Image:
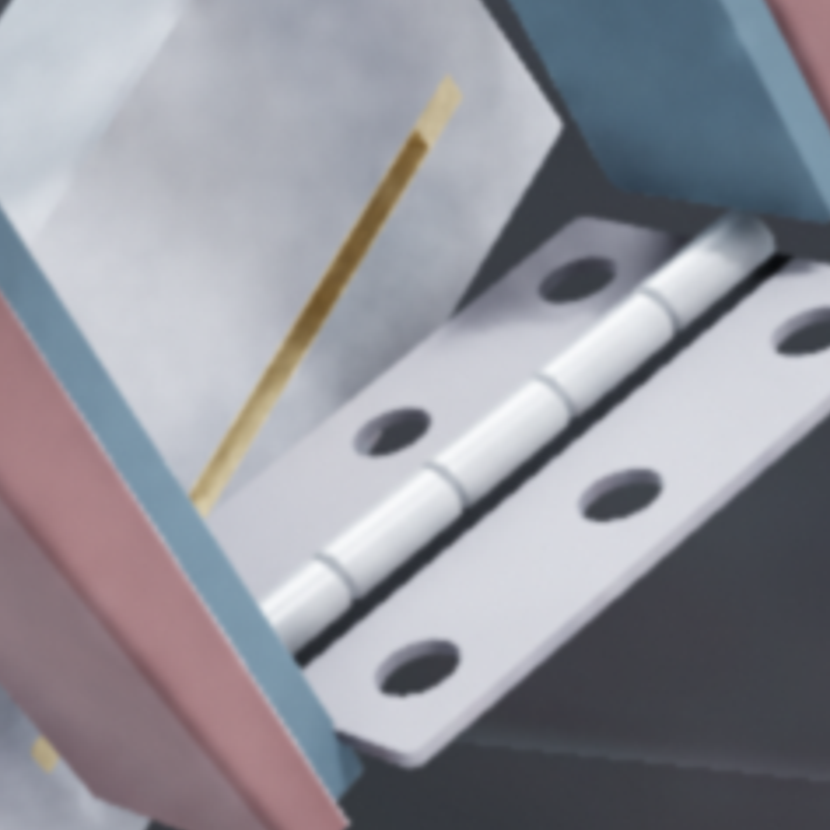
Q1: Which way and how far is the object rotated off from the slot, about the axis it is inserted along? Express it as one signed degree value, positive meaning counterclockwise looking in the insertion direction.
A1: -14°
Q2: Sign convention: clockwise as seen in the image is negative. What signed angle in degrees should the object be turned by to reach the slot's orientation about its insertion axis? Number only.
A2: 14
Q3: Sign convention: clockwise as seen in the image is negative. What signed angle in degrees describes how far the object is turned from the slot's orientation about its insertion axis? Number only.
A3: -14
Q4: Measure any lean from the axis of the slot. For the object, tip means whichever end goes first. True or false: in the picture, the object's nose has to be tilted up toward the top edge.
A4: False
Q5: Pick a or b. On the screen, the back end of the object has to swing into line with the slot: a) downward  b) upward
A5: b
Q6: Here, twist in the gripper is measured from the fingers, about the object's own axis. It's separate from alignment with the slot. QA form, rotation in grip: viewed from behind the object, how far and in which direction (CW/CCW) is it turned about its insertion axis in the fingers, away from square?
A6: 9° CW
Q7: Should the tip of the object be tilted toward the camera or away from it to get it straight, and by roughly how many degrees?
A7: Toward the camera, 8°
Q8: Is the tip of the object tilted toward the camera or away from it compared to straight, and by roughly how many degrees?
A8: Away from the camera, 8°
